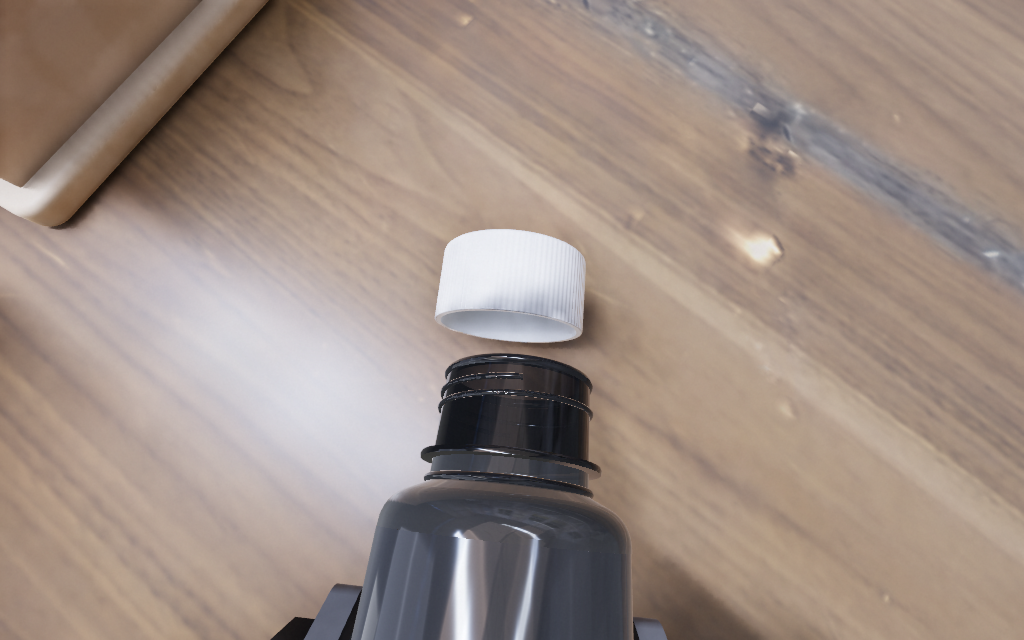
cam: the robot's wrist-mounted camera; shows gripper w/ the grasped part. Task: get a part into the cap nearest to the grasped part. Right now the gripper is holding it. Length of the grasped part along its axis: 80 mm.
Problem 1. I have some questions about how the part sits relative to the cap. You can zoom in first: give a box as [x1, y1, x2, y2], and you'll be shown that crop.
[270, 70, 840, 640]
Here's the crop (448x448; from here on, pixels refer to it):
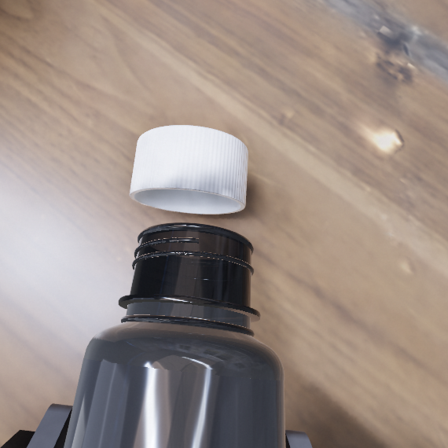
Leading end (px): (195,243)
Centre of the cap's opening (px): (187,202)
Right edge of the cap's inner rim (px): (240,208)
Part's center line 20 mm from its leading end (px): (188,317)
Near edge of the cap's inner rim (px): (187,189)
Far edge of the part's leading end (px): (192,259)
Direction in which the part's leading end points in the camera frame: [0.10, -0.88, 0.46]
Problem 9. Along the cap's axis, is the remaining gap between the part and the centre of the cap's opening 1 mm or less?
No
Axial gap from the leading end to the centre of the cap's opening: 13.3 mm
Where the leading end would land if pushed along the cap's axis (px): (199,198)
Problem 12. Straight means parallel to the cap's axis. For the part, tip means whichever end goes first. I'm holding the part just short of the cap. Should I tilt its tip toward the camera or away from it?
Toward the camera.
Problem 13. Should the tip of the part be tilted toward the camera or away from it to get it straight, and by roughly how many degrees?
Toward the camera, 14°
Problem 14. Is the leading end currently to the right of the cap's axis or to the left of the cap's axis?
Right
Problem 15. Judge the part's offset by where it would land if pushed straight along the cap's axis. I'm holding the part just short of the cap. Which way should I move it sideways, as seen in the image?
Left.
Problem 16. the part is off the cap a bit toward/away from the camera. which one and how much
toward, 8.3 mm
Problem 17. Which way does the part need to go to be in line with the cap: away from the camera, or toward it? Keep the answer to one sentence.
It needs to go away from the camera.
